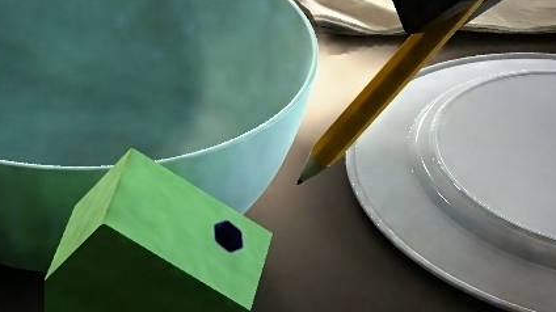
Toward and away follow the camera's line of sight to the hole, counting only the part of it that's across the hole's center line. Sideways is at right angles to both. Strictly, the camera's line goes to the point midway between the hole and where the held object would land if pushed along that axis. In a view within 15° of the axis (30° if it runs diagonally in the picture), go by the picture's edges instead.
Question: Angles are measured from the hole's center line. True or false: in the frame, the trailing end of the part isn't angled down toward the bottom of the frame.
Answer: True
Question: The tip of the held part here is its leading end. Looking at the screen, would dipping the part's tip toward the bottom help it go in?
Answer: No
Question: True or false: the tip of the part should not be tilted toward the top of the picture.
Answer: False
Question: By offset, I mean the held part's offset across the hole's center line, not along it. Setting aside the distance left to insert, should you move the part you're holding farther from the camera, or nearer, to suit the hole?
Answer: Nearer
